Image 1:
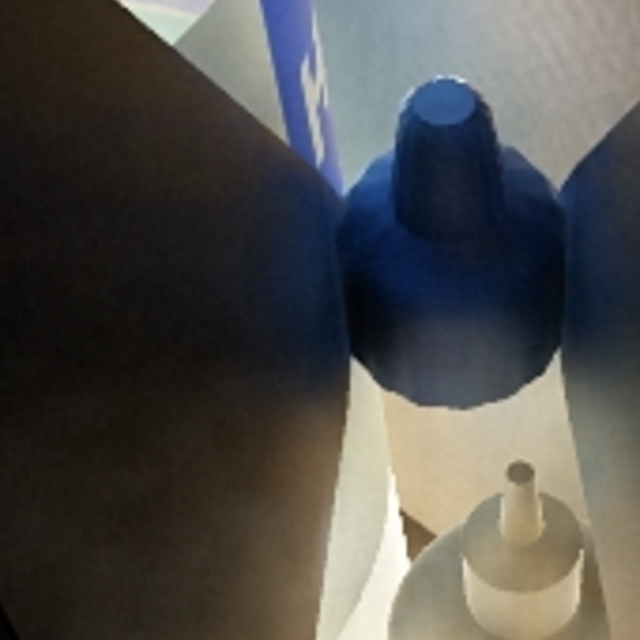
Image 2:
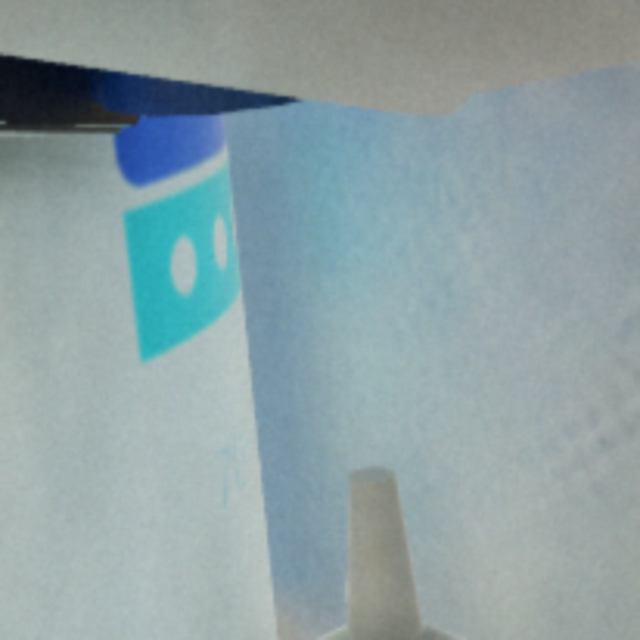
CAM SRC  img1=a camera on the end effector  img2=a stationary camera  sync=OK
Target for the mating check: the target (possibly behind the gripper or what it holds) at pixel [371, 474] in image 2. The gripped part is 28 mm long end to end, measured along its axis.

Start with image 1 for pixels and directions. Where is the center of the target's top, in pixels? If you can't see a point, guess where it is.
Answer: x=520, y=472
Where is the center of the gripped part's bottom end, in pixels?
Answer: x=455, y=309
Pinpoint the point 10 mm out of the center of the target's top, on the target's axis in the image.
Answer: x=518, y=416
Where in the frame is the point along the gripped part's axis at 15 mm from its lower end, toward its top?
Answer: x=450, y=209
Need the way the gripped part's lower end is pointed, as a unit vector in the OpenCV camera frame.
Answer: [0.06, 0.48, 0.88]
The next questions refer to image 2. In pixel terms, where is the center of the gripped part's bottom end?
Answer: x=250, y=68
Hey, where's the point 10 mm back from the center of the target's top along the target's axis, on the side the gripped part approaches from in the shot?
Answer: x=359, y=325
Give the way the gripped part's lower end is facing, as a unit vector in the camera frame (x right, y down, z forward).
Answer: [0.19, 0.90, 0.38]
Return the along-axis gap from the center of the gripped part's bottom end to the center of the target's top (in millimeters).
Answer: 26.7
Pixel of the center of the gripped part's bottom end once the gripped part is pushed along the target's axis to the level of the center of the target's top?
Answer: x=290, y=474
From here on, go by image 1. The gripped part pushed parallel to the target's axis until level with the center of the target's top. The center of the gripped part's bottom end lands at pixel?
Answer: x=470, y=477
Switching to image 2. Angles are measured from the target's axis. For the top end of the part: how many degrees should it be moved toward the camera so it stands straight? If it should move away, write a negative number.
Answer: -10°
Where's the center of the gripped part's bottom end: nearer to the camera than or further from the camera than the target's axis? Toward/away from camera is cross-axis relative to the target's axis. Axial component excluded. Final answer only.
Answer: further
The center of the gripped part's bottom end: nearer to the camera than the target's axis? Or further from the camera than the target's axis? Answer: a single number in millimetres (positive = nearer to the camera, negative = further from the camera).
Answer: -1.2
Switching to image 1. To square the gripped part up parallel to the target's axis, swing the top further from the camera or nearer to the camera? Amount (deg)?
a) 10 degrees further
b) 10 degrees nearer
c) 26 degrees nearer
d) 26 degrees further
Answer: a
